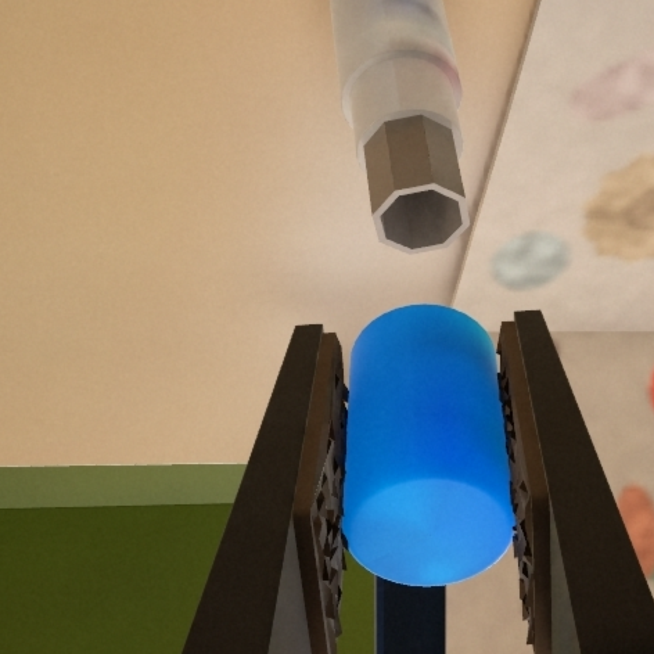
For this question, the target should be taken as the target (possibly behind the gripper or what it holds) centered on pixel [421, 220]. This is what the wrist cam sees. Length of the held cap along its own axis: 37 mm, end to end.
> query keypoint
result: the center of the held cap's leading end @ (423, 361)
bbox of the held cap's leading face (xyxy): [350, 303, 495, 415]
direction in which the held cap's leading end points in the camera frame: [-0.05, -0.60, 0.80]
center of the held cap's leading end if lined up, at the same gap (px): (446, 368)
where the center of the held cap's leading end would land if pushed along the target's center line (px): (401, 212)
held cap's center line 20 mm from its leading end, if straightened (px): (438, 465)
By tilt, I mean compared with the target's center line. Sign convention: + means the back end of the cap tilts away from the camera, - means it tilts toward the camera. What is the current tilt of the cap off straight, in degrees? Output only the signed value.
-14
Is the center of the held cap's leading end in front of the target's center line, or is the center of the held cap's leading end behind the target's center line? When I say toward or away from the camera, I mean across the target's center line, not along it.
in front
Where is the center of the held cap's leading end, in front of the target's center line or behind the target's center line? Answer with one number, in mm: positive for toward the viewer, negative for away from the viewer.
3.0
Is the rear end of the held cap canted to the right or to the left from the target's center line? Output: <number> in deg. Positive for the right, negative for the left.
-4
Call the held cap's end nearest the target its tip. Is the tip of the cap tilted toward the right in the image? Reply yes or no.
yes
